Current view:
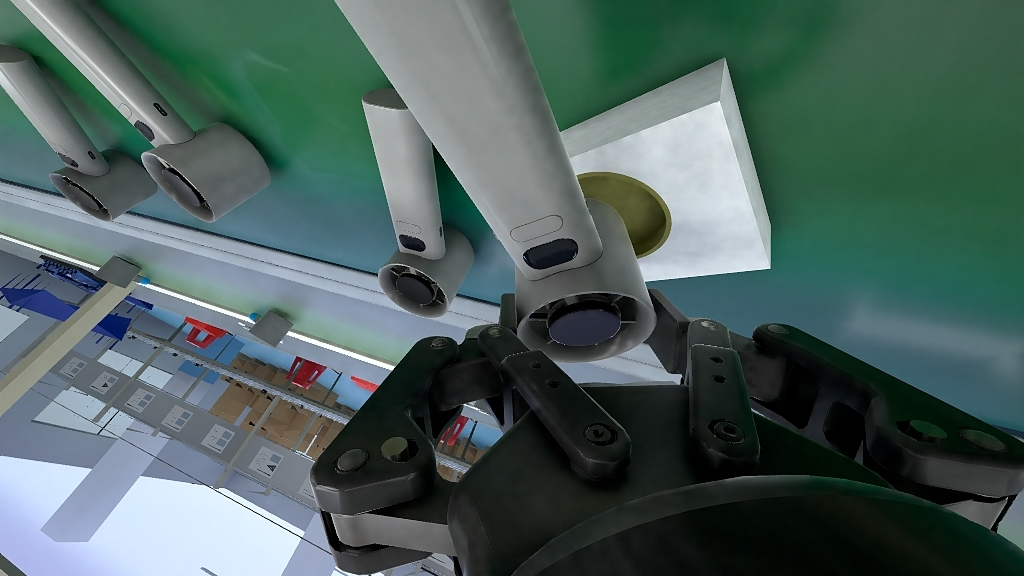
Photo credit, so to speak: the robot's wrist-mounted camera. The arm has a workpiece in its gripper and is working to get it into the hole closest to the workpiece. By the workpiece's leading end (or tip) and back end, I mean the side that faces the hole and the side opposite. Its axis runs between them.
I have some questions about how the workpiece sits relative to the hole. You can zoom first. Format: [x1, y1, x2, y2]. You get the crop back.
[480, 170, 760, 450]
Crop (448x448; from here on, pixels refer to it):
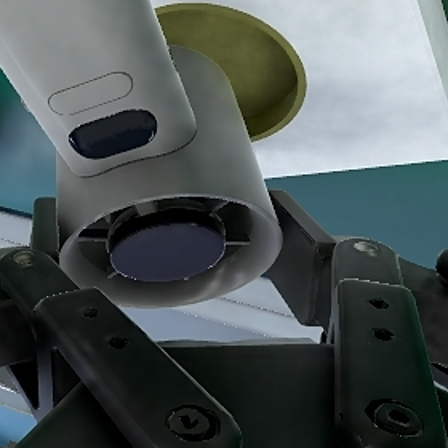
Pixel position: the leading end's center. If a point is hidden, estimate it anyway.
(142, 111)
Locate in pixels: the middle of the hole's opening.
(201, 82)
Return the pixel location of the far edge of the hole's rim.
(180, 135)
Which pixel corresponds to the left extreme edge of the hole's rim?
(114, 57)
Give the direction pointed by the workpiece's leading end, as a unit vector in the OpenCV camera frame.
[-0.03, -0.79, 0.61]
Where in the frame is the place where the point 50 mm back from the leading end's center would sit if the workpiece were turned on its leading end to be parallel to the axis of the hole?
(93, 247)
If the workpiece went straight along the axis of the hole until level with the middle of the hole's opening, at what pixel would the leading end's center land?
(154, 78)
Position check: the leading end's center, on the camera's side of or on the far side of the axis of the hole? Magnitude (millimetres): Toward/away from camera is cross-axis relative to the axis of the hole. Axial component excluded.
Far side, 4.1 mm
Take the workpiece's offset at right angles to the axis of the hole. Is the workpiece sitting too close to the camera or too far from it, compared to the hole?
Too far
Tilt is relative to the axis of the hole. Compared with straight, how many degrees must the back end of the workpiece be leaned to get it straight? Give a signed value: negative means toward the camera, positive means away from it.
+7°
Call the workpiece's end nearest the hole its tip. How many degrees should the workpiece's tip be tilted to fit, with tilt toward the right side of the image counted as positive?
21°
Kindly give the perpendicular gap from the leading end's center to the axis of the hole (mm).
15.0 mm
